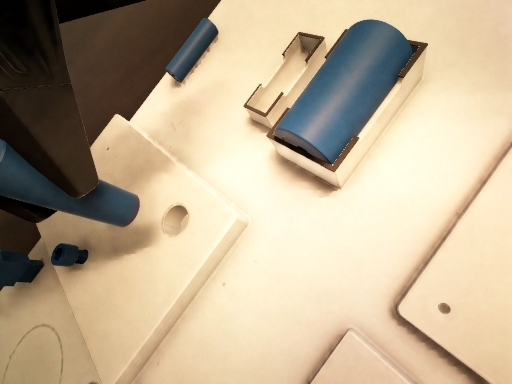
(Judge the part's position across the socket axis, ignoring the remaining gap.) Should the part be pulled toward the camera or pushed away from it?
pulled
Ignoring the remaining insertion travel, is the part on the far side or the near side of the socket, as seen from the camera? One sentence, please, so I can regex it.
It is on the far side.
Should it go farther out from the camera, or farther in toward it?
Farther in toward the camera, 1.5 mm.
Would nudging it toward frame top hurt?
No
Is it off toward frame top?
No
